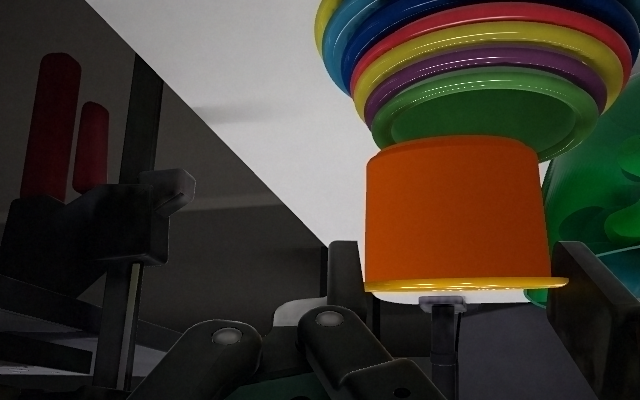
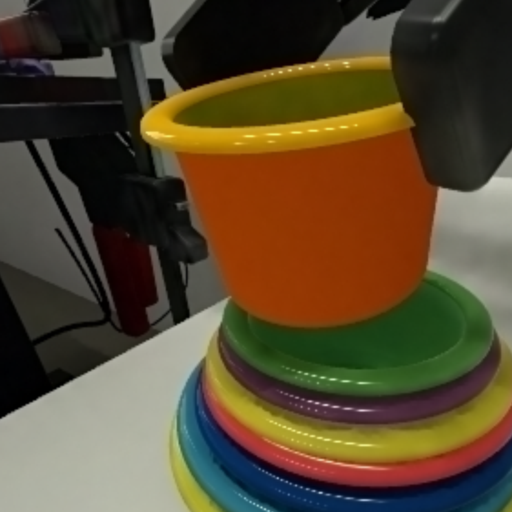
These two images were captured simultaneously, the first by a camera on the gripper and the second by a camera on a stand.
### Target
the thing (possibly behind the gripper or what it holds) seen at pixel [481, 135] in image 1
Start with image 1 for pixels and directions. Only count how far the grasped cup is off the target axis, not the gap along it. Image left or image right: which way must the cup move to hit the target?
Image right
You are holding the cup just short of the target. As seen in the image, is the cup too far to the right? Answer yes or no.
No
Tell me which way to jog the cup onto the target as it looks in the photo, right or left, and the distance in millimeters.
Right, 8.0 millimeters
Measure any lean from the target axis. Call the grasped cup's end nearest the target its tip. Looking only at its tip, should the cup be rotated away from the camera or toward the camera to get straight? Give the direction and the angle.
Away from the camera, 11°
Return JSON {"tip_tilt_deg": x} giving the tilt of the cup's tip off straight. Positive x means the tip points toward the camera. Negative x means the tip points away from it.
{"tip_tilt_deg": 11}
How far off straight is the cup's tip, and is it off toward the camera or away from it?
11°, toward the camera
